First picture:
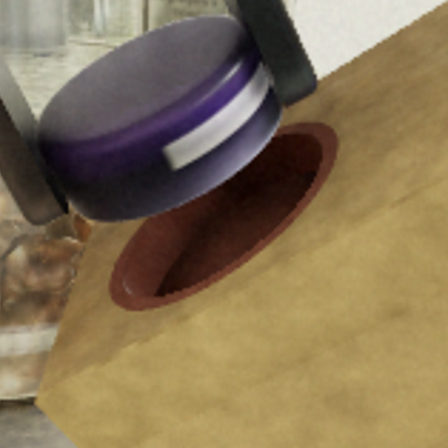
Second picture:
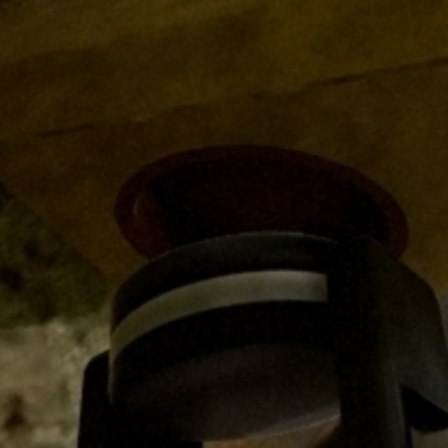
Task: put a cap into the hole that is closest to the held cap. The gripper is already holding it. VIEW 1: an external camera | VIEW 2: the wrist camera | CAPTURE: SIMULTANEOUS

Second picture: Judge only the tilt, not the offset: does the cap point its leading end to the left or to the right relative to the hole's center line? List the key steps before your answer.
Leading end at (245, 299)
10 mm back along its center line: (252, 362)
If it were straight, that would be at (238, 363)
The difference has a component of 14.1 px to the right
At about 6.94 px/mm, that's 14.1 / 6.94 = 2.0 mm
Its tail end leans asin(2.0 / 10) = 12° that way, so its leading end points to the left
So: Left
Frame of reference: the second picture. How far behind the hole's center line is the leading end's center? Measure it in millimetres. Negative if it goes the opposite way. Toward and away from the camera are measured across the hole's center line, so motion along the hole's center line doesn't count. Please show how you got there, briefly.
The second picture: leading end at (245, 299), hole at (261, 231)
The first picture: leading end at (175, 151), hole at (218, 212)
Let g be the gap along the axis, d the offset away from the second picture's camera, and s the offset to the right in the second picture
s ≈ -1.2 mm
In the second picture it looks 10.3 mm out along the axis: 0.87 g + 0.5 d = 10.3
In the first picture it looks 12.9 mm out along the axis: 0.93 g - 0.25 d - 0.26 s = 12.9
Solving: g = 13.0 mm, d = -2.0 mm
So: -2.0
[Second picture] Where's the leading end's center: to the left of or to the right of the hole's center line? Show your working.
Leading end at (245, 299), hole at (261, 231)
Gap along the axis ≈ 12.9 mm
Pushed straight in, it lands at (254, 225)
Its miss has a component of 7.6 px to the left
Scale that way ≈ 6.12 px/mm
Offset = 7.6 / 6.12 = 1.2 mm
So: Left
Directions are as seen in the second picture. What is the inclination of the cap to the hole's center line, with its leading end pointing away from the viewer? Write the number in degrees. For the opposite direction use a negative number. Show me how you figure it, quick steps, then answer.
If it were straight, the cap would be seen about 65° from end-on
It's seen about 64° from end-on
Its tail end leans 65 - 64 = 1° toward the viewer, so its leading end points away from the viewer
So: 1
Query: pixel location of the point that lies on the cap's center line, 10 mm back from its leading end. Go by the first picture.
(149, 101)
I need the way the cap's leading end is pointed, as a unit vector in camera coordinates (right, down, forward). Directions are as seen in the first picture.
[0.43, 0.73, 0.53]
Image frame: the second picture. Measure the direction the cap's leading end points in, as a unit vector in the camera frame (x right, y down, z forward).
[-0.14, -0.76, 0.63]
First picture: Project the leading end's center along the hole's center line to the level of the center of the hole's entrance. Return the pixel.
(218, 207)
